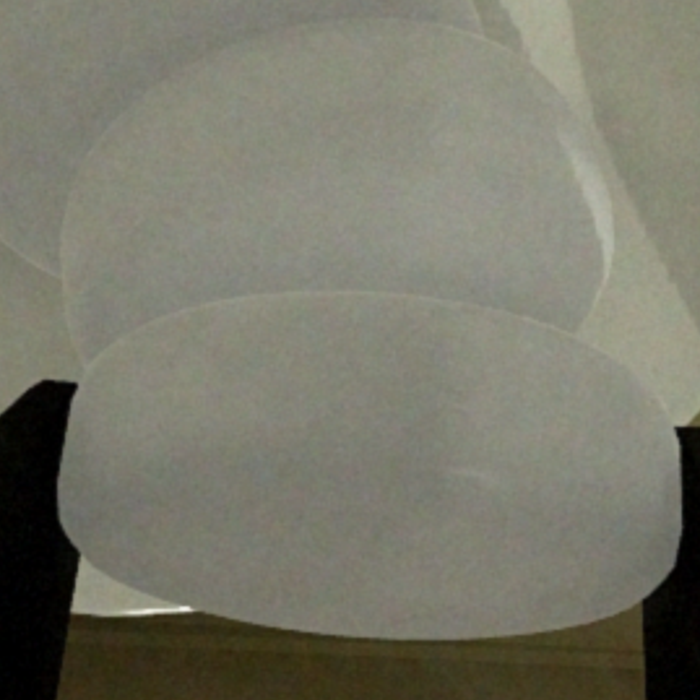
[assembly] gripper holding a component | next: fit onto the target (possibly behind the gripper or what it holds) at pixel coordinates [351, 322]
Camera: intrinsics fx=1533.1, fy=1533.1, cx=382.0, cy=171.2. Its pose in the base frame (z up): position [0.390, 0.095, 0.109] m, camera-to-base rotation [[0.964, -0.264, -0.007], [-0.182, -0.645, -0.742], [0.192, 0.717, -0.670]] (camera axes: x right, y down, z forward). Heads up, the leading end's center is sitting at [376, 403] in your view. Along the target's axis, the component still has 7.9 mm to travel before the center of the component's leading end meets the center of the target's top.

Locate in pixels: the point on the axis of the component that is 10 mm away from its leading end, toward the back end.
[366, 535]
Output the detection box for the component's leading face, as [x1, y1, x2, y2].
[90, 276, 667, 494]
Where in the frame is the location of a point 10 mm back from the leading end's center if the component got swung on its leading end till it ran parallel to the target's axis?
[403, 520]
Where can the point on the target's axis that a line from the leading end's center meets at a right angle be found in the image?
[370, 406]
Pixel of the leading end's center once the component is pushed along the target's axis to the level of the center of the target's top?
[356, 319]
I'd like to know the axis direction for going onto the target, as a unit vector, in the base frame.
[0.00, 0.00, -1.00]
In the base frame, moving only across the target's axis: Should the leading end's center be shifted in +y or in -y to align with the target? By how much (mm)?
0.2 mm -y
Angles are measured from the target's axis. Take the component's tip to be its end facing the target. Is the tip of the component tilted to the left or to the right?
The tip is tilted to the right.
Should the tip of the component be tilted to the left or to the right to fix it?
The tip should be tilted to the left.
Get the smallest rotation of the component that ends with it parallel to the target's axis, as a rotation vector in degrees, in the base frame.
[-10, 17, 0]
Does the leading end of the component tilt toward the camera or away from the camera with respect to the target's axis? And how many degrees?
12° toward
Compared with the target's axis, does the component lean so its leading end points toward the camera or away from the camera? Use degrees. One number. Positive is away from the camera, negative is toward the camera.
-12
